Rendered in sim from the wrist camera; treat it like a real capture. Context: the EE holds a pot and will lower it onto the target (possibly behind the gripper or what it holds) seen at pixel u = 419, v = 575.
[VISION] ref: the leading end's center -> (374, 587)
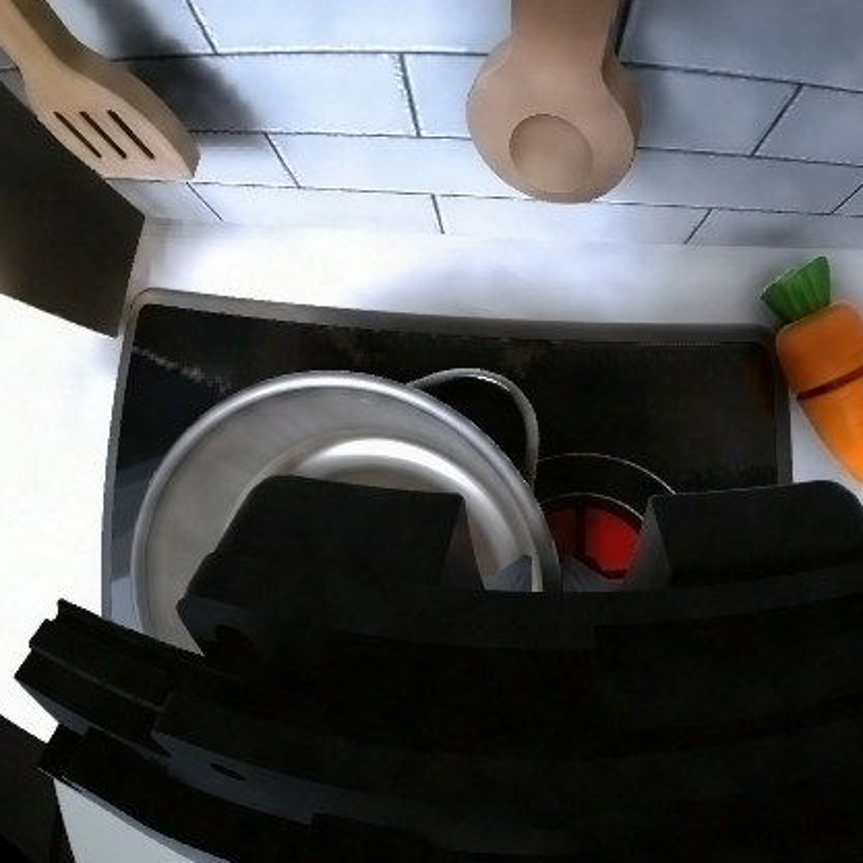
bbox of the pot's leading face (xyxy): [242, 451, 522, 723]
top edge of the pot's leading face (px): (384, 451)
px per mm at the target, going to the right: 2.8
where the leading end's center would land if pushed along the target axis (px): (382, 579)
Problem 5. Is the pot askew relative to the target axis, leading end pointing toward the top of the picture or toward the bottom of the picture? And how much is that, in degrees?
12° down
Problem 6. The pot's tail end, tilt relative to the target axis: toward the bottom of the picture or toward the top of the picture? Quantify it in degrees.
12° up
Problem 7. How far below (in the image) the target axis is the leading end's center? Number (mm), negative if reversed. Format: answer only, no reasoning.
+2.9
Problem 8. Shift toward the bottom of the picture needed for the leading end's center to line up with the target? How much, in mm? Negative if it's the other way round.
-2.9
